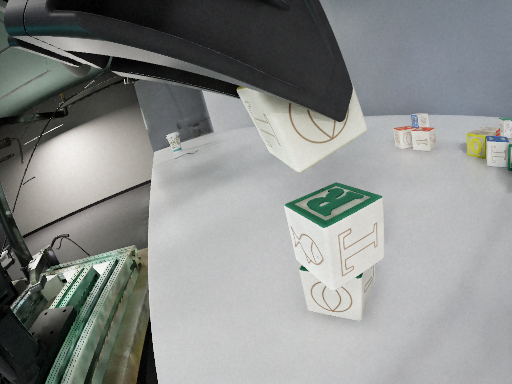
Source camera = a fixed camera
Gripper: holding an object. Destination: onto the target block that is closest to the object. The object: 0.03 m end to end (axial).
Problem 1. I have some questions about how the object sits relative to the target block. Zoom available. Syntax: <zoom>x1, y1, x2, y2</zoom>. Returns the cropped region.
<zoom>250, 50, 450, 250</zoom>
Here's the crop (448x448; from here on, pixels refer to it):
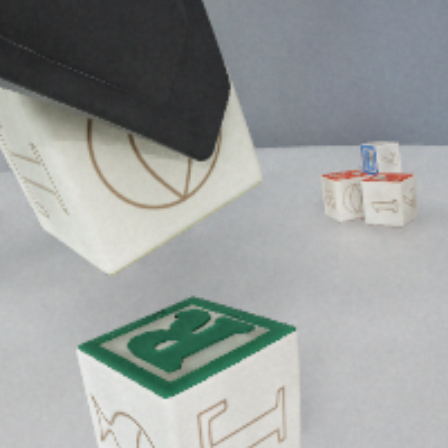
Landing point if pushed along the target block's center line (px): [170, 335]
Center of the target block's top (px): [182, 335]
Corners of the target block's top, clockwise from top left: [72, 344], [193, 293], [300, 325], [165, 398]
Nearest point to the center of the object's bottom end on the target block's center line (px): [158, 206]
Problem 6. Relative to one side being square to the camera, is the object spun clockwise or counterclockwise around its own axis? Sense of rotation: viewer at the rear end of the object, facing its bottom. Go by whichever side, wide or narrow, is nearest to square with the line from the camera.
Counterclockwise
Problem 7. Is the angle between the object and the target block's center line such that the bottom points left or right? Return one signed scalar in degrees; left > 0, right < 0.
-10
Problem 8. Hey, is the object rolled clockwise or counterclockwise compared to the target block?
Clockwise
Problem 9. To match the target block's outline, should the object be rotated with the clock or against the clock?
against
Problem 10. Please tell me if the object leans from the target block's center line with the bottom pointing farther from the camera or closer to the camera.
Farther
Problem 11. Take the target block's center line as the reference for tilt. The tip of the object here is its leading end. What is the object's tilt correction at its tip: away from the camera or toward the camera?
The tip needs 13° toward the camera.
